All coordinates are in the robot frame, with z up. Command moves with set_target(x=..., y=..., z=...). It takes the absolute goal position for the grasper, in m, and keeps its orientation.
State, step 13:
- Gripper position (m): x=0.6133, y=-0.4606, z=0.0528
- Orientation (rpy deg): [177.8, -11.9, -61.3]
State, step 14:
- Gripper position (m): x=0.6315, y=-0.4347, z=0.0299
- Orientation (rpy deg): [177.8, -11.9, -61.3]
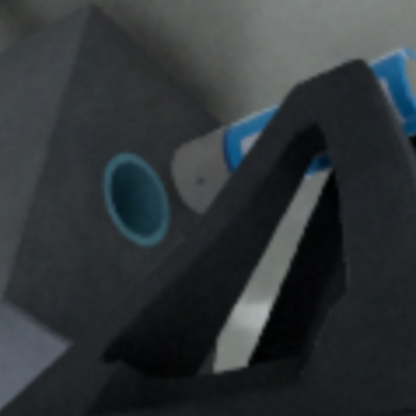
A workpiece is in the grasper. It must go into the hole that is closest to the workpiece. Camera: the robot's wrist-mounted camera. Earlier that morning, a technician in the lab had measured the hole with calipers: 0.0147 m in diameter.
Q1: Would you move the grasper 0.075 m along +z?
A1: set_target(x=0.6315, y=-0.4347, z=0.1049)

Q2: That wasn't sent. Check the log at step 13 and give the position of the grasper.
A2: x=0.6133, y=-0.4606, z=0.0528
